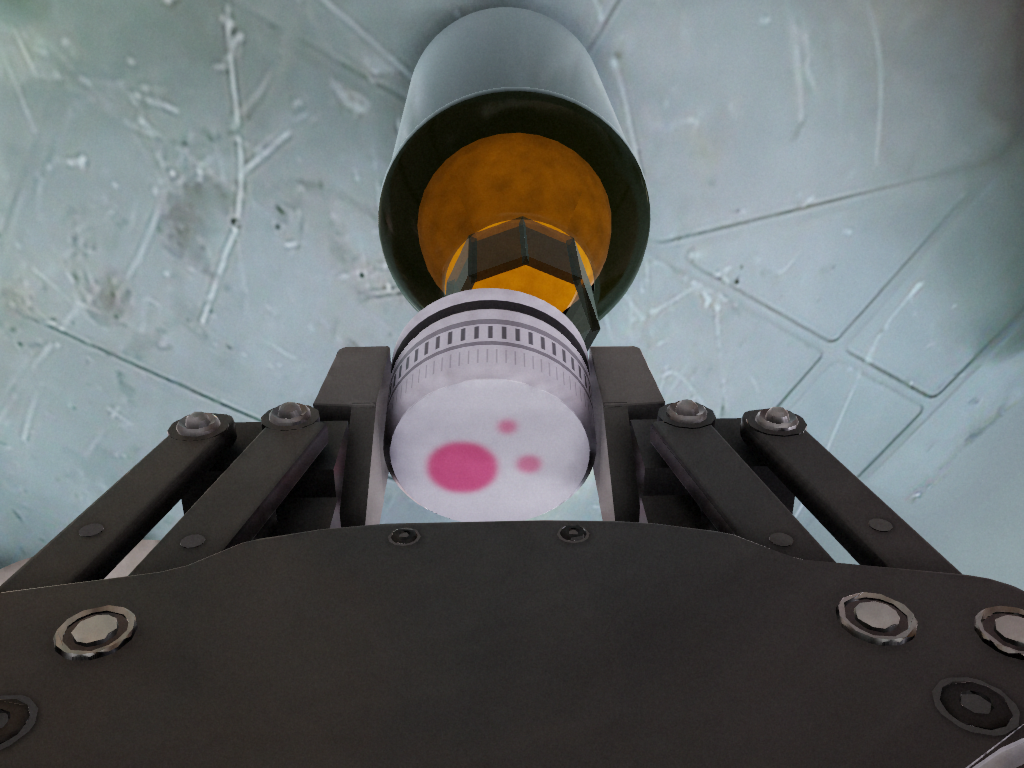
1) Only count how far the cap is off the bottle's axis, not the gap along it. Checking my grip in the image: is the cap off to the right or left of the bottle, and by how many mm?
Left, 5.0 mm

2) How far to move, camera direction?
3.3 mm toward the camera.

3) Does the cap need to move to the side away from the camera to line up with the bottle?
No

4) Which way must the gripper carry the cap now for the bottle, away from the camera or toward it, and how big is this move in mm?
Toward the camera, 3.3 mm.

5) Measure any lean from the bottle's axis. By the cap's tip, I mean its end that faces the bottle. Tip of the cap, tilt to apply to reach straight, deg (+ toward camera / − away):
-7°

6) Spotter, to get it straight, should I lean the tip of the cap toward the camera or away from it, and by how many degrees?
Away from the camera, 7°

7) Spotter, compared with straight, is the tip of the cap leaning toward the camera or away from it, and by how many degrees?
Toward the camera, 7°
